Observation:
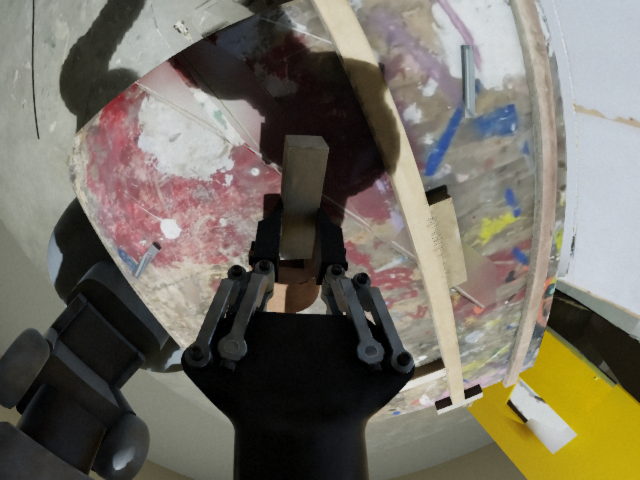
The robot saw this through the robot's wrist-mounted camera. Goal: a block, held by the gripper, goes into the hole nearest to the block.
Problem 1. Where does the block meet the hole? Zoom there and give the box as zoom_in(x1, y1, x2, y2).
zoom_in(220, 150, 380, 310)
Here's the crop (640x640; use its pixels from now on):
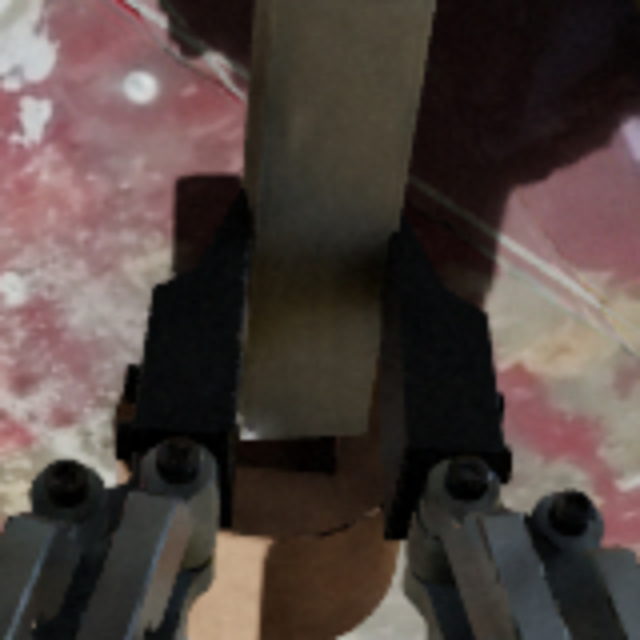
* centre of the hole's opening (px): [266, 422]
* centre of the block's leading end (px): [296, 401]
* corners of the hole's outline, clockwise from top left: [202, 374], [341, 387], [336, 475], [186, 461]
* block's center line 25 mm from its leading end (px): [307, 292]
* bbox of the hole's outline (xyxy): [186, 374, 341, 475]
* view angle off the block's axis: 48°
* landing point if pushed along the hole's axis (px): [294, 426]
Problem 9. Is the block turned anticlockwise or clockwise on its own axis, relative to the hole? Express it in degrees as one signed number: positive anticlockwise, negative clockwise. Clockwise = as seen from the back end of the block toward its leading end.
+12
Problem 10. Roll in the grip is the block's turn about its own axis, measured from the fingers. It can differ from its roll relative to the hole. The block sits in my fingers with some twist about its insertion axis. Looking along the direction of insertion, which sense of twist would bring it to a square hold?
Clockwise
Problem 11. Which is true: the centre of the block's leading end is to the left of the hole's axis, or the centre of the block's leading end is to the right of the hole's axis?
right
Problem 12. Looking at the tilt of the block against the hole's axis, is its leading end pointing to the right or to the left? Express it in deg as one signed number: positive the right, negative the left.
-1
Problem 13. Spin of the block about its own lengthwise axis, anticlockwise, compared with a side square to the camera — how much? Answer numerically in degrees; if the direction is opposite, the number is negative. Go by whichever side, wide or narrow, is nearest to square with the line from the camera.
+12
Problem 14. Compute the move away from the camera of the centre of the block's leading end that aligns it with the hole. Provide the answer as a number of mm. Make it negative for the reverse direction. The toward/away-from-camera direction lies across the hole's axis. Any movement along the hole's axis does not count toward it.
+0.6
